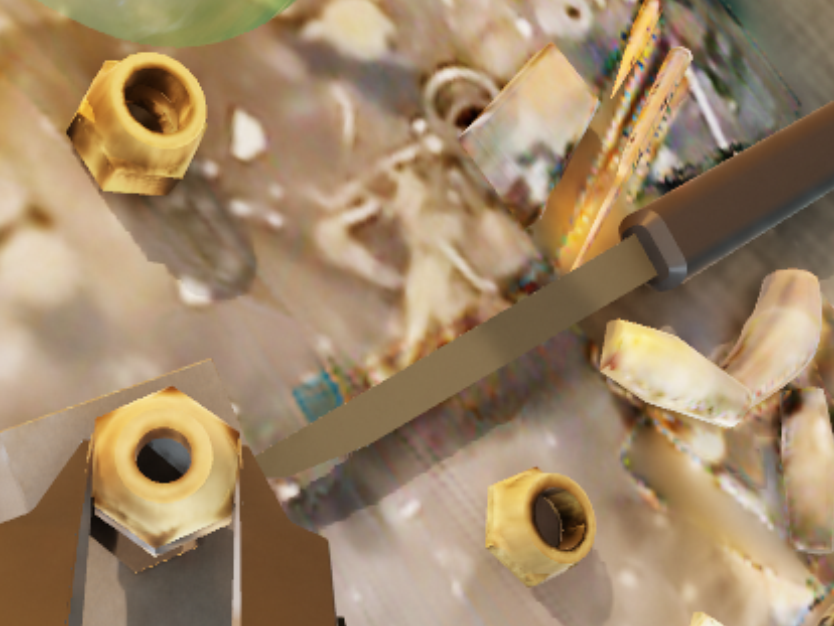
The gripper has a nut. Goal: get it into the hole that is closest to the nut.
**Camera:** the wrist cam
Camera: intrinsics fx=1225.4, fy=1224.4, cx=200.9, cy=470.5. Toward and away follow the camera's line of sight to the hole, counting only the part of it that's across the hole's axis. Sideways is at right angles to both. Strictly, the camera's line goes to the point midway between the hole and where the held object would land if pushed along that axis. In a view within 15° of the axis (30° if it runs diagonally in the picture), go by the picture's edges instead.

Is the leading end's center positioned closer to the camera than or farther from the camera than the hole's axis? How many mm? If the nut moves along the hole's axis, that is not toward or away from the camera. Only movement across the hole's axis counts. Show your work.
Leading end at (163, 478), hole at (143, 493)
Gap along the axis ≈ 11.1 mm
Pushed straight in, it lands at (141, 491)
Its miss has a component of 0.3 px closer to the camera
Scale that way ≈ 5.06 px/mm
Offset = 0.3 / 5.06 = 0.1 mm
=> 0.1 mm closer

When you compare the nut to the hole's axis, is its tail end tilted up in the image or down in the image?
up

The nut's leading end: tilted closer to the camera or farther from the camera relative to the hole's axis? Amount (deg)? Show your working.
Leading end at (163, 478)
10 mm back along its center line: (163, 466)
If it were straight, that would be at (185, 466)
The difference has a component of 17.0 px closer to the camera
At about 5.46 px/mm, that's 17.0 / 5.46 = 3.1 mm
Its tail end leans asin(3.1 / 10) = 18° that way, so its leading end points farther from the camera
=> 18° farther

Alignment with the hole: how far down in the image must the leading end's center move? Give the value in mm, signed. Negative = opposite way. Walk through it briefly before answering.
Leading end at (163, 478), hole at (143, 493)
Gap along the axis ≈ 11.1 mm
Pushed straight in, it lands at (141, 491)
Its miss has a component of 2.7 px up in the image
Scale that way ≈ 5.5 px/mm
Offset = 2.7 / 5.5 = 0.5 mm
=> 0.5

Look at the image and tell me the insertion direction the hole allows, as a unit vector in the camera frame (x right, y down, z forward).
[-0.39, 0.21, 0.90]

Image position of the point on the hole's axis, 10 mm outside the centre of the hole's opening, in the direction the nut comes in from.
(162, 482)

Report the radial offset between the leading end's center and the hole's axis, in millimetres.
0.5
